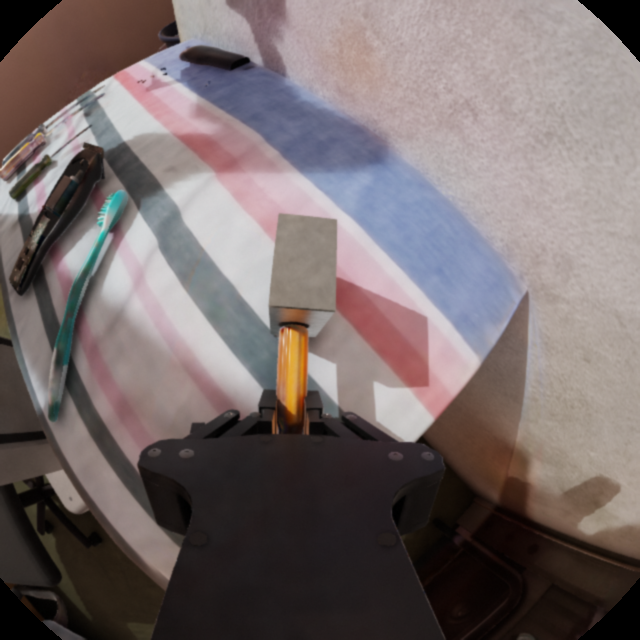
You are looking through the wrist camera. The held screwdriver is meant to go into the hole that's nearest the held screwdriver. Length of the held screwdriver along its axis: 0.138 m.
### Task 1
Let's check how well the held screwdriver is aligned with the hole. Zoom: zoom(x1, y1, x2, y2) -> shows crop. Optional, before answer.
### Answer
zoom(240, 300, 400, 460)
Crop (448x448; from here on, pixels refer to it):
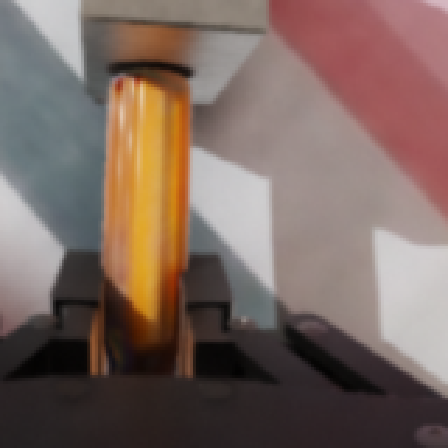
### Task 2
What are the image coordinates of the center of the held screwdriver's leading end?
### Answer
(151, 72)
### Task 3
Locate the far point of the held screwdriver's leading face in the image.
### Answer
(150, 82)
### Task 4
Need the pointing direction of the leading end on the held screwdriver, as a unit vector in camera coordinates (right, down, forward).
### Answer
[0.02, -0.95, 0.31]
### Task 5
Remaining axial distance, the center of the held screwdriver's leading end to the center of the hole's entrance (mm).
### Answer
0.9 mm
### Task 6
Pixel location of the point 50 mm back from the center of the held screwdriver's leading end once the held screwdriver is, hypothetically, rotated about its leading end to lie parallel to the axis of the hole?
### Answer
(137, 357)
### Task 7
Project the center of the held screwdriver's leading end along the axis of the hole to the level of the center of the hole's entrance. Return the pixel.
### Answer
(151, 67)
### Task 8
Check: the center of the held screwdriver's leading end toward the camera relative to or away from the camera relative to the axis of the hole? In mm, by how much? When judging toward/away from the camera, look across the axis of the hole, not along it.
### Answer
Can't tell exactly from this view: probably between 11.0 mm toward and 1.0 mm toward. A closer look or another angle would help.
